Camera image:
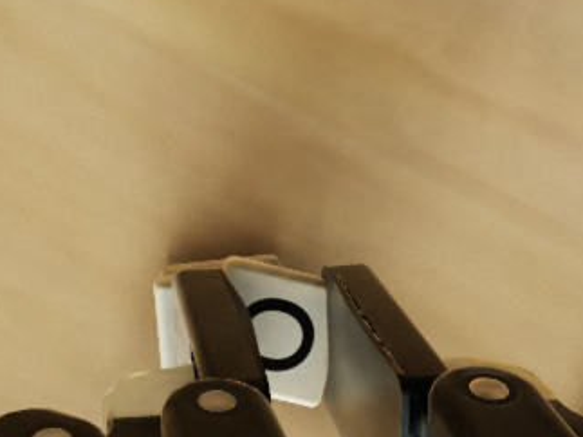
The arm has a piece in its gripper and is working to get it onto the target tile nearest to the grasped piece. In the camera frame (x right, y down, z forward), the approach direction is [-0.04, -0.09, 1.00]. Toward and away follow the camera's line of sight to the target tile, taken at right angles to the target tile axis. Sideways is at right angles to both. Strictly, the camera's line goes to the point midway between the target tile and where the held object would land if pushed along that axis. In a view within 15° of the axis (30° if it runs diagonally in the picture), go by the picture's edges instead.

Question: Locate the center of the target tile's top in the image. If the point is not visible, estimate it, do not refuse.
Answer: [222, 337]
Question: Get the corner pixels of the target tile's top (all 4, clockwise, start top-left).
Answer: [154, 282], [279, 269], [289, 390], [166, 404]
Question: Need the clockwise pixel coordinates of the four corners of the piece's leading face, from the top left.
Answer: [224, 251], [345, 281], [313, 401], [192, 372]
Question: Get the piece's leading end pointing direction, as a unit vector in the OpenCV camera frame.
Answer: [-0.03, -0.06, 1.00]
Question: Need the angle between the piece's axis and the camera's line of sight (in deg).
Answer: 20°
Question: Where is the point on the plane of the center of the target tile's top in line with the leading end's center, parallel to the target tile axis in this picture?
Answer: [266, 322]
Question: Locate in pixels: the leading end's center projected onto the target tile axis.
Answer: [224, 341]
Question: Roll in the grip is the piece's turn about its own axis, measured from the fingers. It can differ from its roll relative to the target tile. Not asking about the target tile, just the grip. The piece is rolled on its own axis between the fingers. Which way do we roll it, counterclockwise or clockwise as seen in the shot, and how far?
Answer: Counterclockwise, 16°
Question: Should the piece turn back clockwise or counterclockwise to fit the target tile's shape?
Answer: counterclockwise
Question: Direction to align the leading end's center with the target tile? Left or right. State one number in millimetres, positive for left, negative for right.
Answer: 6.8
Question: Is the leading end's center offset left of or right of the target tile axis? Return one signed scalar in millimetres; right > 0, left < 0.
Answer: 6.8
